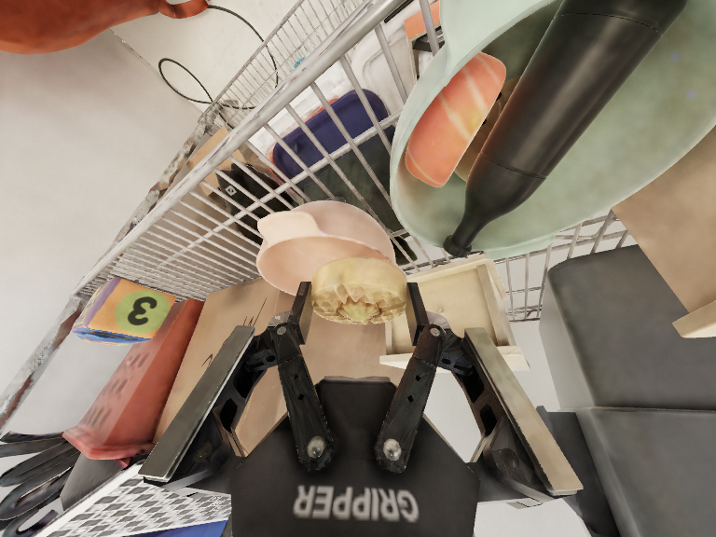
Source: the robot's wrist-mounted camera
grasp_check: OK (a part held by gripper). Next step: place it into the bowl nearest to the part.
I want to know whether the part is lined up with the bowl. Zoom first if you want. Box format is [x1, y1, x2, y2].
[210, 80, 600, 470]
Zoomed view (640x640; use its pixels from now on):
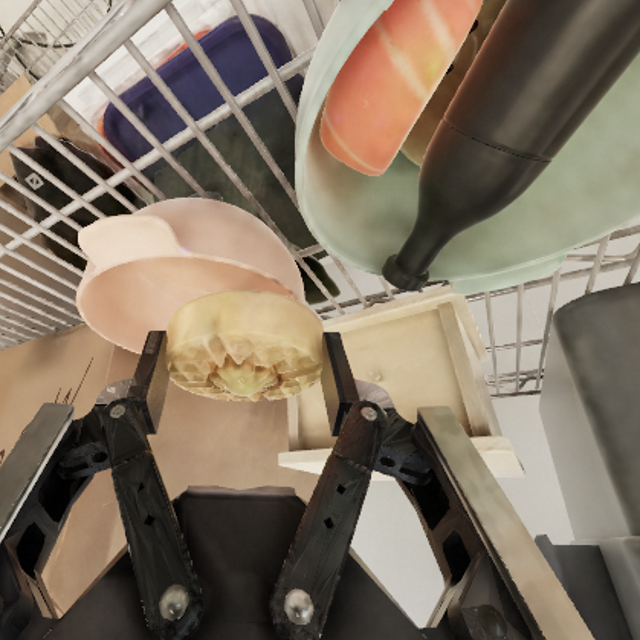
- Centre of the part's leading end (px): (245, 332)
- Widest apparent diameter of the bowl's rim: 222 px
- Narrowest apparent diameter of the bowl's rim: 104 px
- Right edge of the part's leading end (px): (319, 337)
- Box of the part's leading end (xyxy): [169, 287, 321, 364]
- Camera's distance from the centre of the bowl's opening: 19.3 cm
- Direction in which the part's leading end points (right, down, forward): [0.03, -0.83, 0.56]
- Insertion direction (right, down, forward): [0.03, -0.87, 0.50]
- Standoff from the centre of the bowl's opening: 11.5 mm
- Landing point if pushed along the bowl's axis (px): (245, 311)
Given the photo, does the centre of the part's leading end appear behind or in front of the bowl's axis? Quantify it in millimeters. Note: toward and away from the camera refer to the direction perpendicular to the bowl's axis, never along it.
17.5 mm in front
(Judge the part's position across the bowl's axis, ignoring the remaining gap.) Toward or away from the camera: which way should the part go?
Away from the camera
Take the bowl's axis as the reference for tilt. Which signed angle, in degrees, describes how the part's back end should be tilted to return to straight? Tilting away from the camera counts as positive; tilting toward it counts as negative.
+4.2°
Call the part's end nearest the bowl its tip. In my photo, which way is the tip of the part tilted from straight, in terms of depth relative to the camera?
Away from the camera
